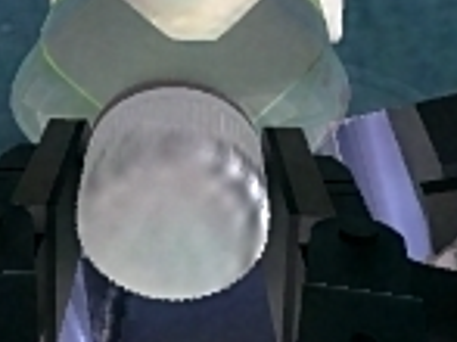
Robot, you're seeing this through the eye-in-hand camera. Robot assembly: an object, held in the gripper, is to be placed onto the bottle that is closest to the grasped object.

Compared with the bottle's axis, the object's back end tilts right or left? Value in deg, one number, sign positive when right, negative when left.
+1
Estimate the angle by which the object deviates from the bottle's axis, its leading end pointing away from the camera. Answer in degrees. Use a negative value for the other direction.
-2
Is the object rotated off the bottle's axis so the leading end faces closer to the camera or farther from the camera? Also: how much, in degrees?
2 degrees closer
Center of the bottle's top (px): (172, 157)
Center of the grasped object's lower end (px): (174, 163)
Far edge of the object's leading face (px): (168, 235)
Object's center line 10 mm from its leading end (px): (173, 198)
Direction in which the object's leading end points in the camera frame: [0.04, -0.36, 0.93]
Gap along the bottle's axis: 2.8 mm
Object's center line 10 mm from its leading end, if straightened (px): (171, 196)
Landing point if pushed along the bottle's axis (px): (175, 155)
